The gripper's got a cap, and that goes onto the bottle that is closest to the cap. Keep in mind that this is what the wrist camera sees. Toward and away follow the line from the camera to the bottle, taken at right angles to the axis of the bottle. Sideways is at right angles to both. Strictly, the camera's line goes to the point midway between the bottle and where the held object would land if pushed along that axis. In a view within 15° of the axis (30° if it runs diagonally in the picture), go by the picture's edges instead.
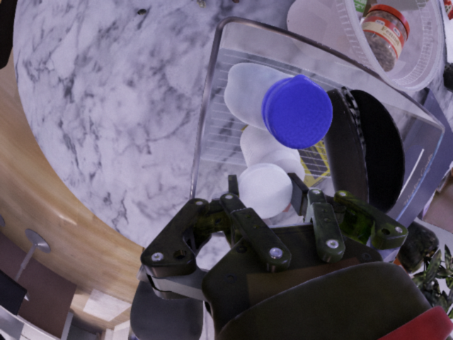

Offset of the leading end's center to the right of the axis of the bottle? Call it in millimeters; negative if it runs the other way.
-19.7
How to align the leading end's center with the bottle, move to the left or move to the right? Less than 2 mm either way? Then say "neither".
Right
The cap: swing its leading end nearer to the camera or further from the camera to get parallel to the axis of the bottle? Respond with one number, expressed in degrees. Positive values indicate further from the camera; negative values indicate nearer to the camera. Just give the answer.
-10
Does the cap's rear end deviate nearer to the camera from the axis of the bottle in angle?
Yes
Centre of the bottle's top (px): (283, 179)
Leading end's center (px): (262, 188)
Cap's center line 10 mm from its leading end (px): (265, 194)
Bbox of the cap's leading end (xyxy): [235, 162, 289, 211]
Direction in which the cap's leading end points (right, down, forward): [-0.02, -0.36, 0.93]
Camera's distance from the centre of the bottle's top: 17.5 cm
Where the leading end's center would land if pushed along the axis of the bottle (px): (261, 185)
